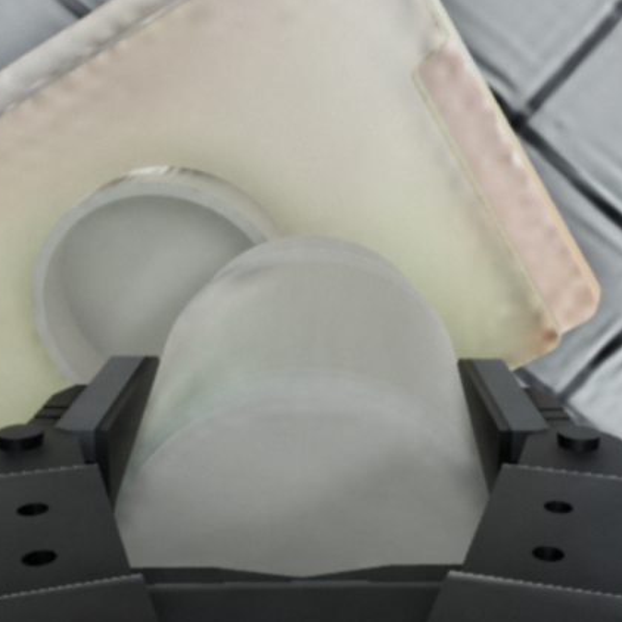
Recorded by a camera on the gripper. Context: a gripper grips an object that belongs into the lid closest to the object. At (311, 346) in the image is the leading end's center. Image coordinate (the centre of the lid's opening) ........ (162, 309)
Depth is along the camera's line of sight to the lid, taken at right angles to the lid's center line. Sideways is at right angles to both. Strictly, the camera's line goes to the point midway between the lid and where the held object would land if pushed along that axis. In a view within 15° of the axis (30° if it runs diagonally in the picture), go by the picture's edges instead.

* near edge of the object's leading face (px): (358, 243)
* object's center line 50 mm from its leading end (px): (306, 533)
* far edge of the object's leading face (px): (269, 440)
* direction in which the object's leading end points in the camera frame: [-0.07, -0.43, 0.90]
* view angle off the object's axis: 28 deg
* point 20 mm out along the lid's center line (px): (134, 355)
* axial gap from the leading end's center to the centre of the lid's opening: 0.0075 m
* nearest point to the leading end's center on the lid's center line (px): (152, 325)
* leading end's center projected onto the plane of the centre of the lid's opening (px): (315, 330)
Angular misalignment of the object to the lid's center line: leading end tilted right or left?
left
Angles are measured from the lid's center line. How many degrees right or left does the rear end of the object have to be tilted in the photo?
5° left.
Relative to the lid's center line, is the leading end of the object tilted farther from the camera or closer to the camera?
closer
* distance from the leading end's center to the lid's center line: 0.0275 m
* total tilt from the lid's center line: 6 deg
